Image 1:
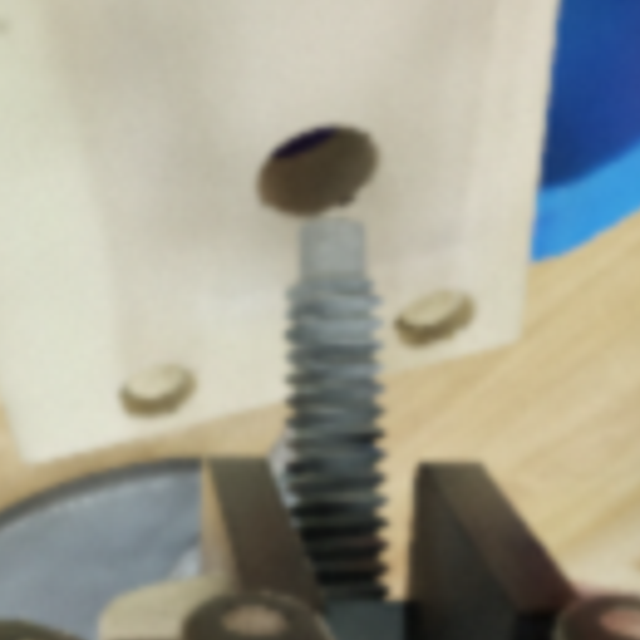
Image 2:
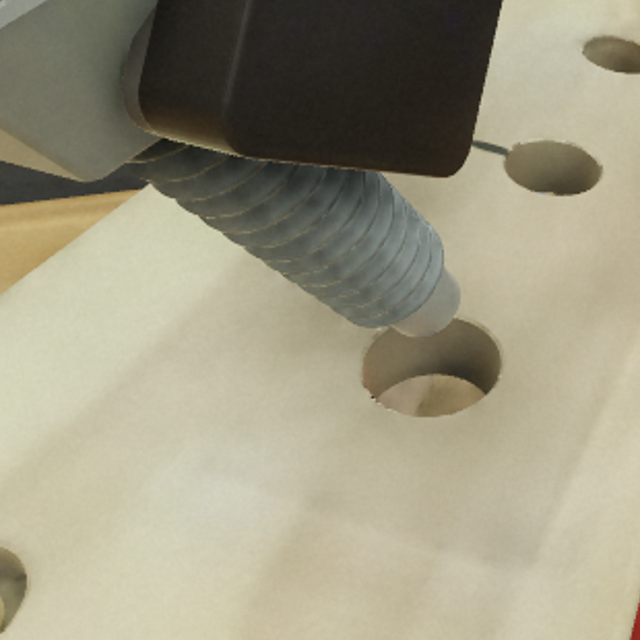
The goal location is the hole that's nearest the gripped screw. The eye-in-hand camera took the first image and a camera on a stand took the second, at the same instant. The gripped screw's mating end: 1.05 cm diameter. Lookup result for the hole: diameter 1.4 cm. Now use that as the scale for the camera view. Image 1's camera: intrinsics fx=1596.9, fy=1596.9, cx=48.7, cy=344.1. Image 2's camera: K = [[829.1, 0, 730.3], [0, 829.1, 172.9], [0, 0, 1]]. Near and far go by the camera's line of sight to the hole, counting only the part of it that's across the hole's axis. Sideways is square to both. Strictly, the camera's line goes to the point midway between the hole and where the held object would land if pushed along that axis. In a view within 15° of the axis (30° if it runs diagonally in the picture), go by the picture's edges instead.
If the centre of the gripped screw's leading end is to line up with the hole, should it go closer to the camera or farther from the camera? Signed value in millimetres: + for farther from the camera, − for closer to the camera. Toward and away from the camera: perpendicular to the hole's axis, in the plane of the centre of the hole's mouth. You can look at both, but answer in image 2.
0
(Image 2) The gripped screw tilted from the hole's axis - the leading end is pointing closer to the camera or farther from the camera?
Farther
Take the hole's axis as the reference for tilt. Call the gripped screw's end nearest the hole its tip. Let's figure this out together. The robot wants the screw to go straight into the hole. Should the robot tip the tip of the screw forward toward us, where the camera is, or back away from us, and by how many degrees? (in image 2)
Forward toward us, 21 degrees.
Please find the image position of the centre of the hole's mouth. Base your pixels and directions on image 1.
(318, 173)
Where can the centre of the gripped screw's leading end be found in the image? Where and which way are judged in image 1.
(331, 224)
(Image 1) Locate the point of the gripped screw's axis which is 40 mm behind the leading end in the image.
(338, 586)
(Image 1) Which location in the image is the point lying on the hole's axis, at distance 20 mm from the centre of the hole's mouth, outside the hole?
(372, 301)
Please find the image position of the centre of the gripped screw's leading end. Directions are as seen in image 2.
(427, 304)
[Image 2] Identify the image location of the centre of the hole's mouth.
(433, 361)
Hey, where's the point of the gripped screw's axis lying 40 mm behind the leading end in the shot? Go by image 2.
(141, 61)
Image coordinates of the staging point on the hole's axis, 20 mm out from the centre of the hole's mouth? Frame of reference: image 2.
(439, 216)
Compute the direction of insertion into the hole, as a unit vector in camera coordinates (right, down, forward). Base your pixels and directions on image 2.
[-0.22, 0.81, 0.55]
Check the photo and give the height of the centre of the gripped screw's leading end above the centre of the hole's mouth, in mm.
8 mm
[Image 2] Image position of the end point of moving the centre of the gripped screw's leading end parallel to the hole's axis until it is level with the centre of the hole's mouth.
(425, 358)
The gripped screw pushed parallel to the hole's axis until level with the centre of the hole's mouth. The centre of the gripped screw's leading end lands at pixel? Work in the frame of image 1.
(310, 174)
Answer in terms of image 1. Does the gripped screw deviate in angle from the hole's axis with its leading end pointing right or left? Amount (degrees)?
Right, 21°
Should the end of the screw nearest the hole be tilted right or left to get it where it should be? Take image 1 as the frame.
left
